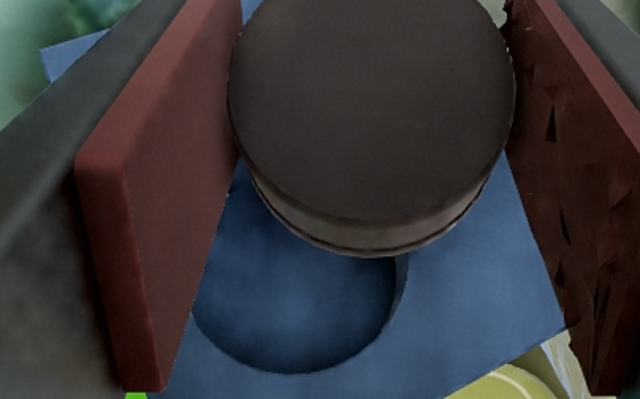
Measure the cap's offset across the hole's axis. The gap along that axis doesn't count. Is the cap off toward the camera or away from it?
away
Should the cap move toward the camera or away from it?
toward
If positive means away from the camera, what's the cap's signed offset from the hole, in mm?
+12.7 mm
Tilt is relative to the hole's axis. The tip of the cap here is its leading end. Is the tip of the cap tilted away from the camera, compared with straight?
Yes
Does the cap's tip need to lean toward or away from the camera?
It needs to lean toward the camera.
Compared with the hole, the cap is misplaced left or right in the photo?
Right
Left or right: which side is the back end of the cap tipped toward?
Left
